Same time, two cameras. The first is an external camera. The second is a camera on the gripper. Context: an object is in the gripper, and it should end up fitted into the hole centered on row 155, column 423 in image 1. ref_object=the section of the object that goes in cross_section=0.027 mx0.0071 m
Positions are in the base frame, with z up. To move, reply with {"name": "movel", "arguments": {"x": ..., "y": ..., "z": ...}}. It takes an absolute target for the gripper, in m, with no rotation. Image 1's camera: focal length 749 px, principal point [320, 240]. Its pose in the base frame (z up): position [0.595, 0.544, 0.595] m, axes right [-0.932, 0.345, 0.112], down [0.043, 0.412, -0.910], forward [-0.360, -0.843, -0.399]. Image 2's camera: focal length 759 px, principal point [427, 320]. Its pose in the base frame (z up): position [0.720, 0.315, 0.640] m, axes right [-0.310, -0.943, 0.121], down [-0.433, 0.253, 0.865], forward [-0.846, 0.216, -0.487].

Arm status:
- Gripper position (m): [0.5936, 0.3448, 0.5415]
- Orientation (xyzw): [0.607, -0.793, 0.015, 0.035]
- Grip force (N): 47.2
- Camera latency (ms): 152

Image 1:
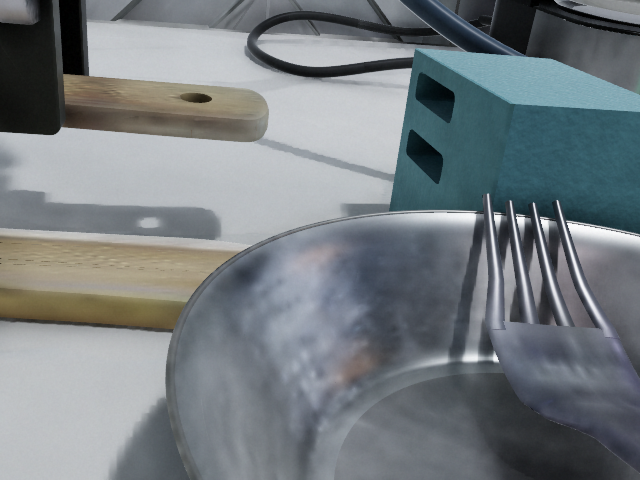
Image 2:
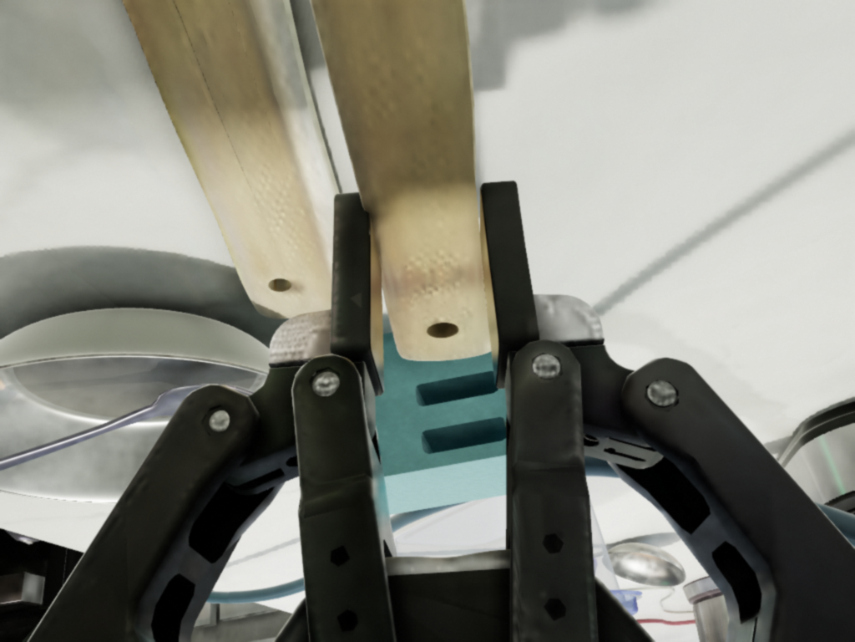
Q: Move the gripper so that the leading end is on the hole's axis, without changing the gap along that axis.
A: {"name": "movel", "arguments": {"x": 0.5940, "y": 0.3479, "z": 0.5334}}
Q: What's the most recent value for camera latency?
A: 152 ms
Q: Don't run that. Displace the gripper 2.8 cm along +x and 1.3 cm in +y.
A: {"name": "movel", "arguments": {"x": 0.6216, "y": 0.3578, "z": 0.5415}}
